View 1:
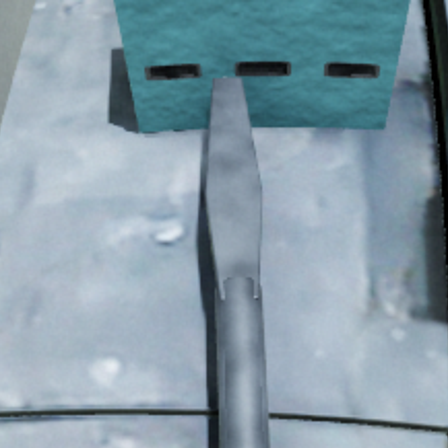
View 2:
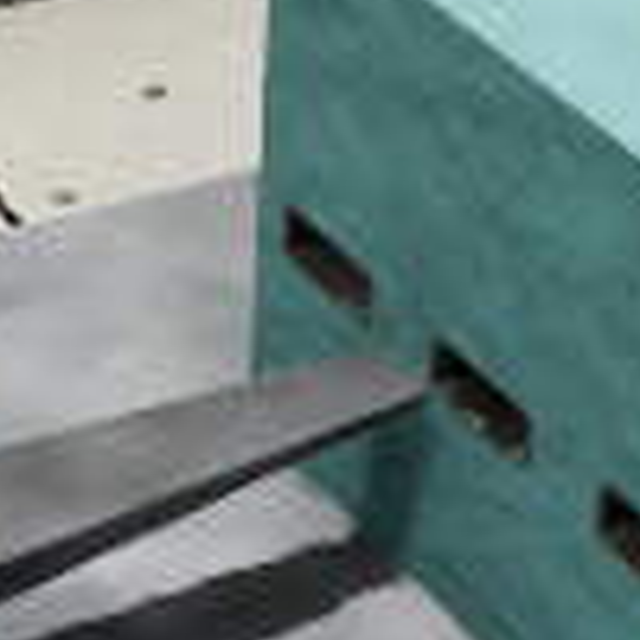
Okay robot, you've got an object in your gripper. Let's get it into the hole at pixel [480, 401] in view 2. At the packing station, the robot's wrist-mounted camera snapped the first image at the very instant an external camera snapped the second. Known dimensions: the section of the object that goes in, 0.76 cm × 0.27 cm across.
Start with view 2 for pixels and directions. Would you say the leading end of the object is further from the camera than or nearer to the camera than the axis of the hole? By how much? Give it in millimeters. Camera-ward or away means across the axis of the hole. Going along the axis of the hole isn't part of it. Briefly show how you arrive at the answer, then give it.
View 2: leading end at (405, 372), hole at (480, 401)
View 1: leading end at (227, 78), hole at (262, 68)
Let g be the gap along the axis, d the offset away from view 2's camera, and s the offset downward in view 2
s ≈ -3.0 mm
In view 2 it looks 3.5 mm out along the axis: 0.86 g + 0.52 d + 0.01 s = 3.5
In view 1 it looks -6.2 mm across the axis (right is positive): -0.76 d + 0.65 s = -6.2
Solving: g = 0.7 mm, d = 5.6 mm
=> 5.6 mm further
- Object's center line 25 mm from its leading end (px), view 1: (232, 175)
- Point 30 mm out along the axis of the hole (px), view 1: (271, 188)
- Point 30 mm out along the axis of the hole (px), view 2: (3, 580)
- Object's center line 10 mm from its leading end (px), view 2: (259, 425)
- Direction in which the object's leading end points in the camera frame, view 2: [0.81, -0.32, 0.50]
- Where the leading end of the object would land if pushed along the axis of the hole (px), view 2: (414, 369)
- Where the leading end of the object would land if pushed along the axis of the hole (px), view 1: (226, 76)
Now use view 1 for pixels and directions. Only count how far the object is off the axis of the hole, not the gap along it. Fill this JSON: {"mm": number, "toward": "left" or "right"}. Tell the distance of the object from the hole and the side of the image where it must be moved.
{"mm": 6.2, "toward": "right"}
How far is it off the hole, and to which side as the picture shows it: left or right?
6.2 mm to the left
